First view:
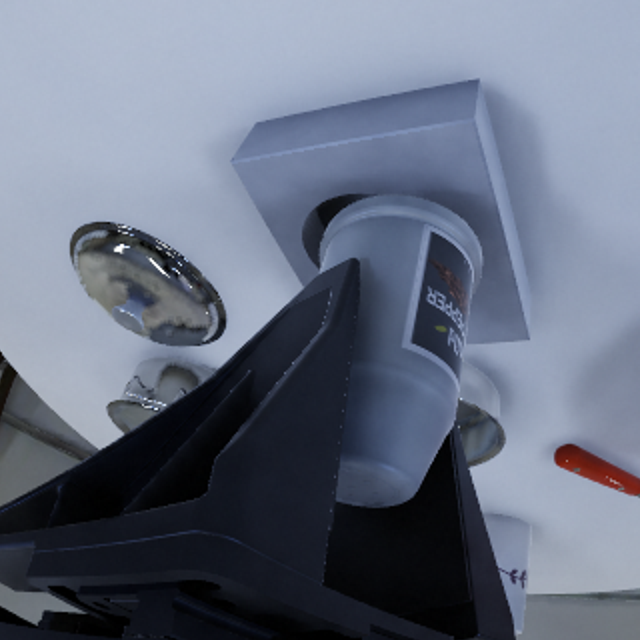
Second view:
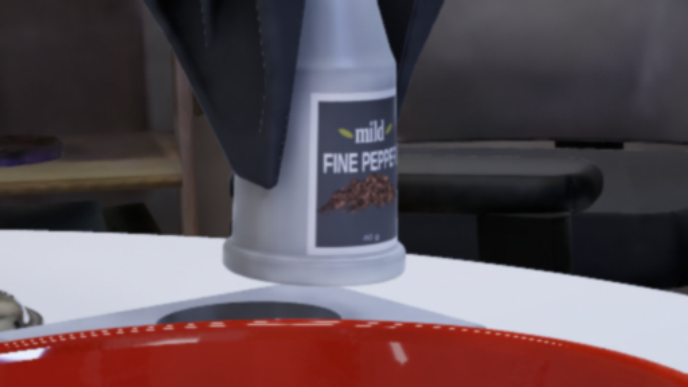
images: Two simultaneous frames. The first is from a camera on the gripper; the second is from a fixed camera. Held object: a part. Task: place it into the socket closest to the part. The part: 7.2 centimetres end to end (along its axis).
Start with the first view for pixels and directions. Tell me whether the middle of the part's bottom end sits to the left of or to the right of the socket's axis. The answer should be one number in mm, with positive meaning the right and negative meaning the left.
9.3

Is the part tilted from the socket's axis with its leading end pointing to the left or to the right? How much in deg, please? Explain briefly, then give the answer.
Leading end at (401, 255)
50 mm back along its center line: (368, 400)
If it were straight, that would be at (365, 406)
The difference has a component of 1.2 px to the right
At about 4.34 px/mm, that's 1.2 / 4.34 = 0.3 mm
Its tail end leans asin(0.3 / 50) = 0° that way
So: 0 deg

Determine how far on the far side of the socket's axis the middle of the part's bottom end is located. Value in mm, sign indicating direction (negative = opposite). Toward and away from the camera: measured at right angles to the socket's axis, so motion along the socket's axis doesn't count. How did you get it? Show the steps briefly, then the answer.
The first view: leading end at (401, 255), socket at (372, 248)
The second view: leading end at (313, 268), socket at (248, 321)
Let g be the gap along the axis, d the offset away from the first view's camera, and s the offset to the right in the first view
s ≈ 9.3 mm
In the first view it looks -0.5 mm out along the axis: 0.73 g + 0.68 d - 0.02 s = -0.5
In the second view it looks 16.7 mm across the axis (right is positive): -1.0 d + 0.05 s = 16.7
Solving: g = 14.7 mm, d = -16.2 mm
So: -16.2

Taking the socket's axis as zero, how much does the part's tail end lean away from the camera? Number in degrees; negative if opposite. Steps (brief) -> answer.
If it were straight, the part would be seen about 47° from end-on
It's seen about 43° from end-on
Its tail end leans 47 - 43 = 4° nearer to the camera, so its leading end points further from the camera
So: -4
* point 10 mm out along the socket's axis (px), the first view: (365, 270)
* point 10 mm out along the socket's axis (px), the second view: (246, 283)
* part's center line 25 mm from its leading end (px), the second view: (316, 169)
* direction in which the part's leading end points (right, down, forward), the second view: [-0.03, 0.99, 0.17]
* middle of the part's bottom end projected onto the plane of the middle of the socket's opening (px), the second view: (315, 326)
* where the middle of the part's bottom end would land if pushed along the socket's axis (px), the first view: (409, 221)
